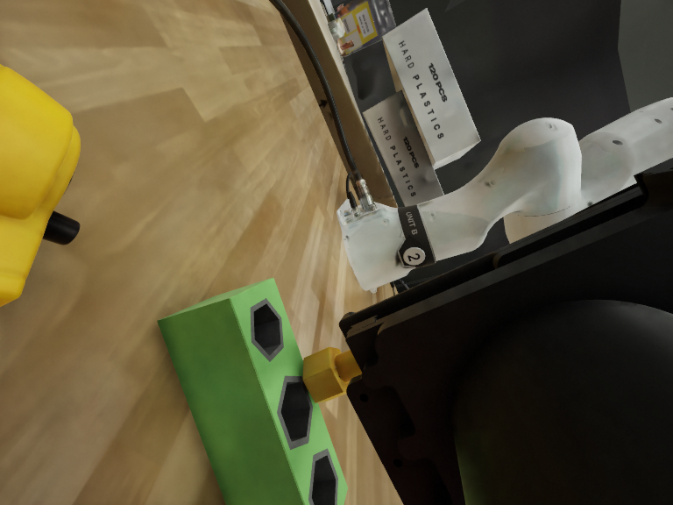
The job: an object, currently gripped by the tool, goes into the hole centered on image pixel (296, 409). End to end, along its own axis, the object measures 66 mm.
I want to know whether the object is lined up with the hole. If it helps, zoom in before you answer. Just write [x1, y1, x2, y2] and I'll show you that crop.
[230, 300, 400, 470]
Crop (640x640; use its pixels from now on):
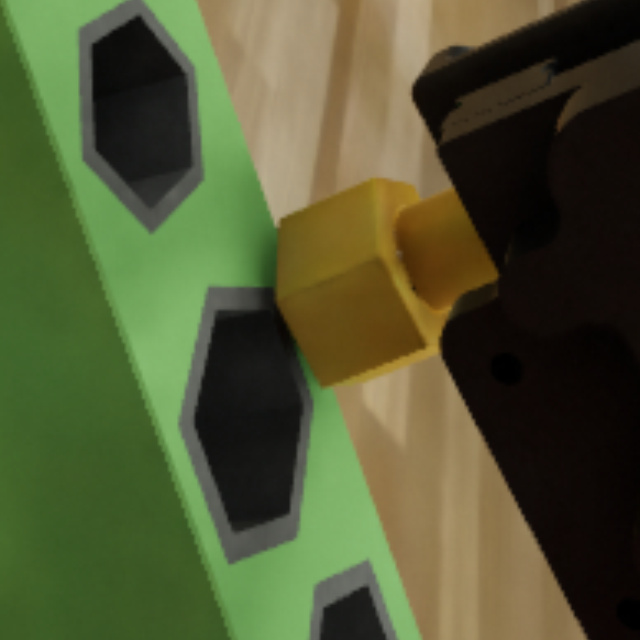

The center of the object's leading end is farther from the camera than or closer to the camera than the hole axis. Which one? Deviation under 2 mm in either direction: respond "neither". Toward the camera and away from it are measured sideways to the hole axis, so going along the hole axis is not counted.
Farther

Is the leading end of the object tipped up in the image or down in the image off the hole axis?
Down

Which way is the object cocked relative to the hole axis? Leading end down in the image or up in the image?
Down

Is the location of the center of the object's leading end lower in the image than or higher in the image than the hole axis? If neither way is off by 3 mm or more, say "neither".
Higher

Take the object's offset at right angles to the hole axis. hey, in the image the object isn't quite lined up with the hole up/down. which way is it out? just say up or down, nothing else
up
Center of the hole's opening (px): [252, 412]
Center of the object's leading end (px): [320, 301]
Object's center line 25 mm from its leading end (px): [460, 242]
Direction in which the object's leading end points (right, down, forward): [-0.86, 0.45, 0.23]
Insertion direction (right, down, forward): [-0.91, 0.30, 0.28]
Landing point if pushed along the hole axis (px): [296, 305]
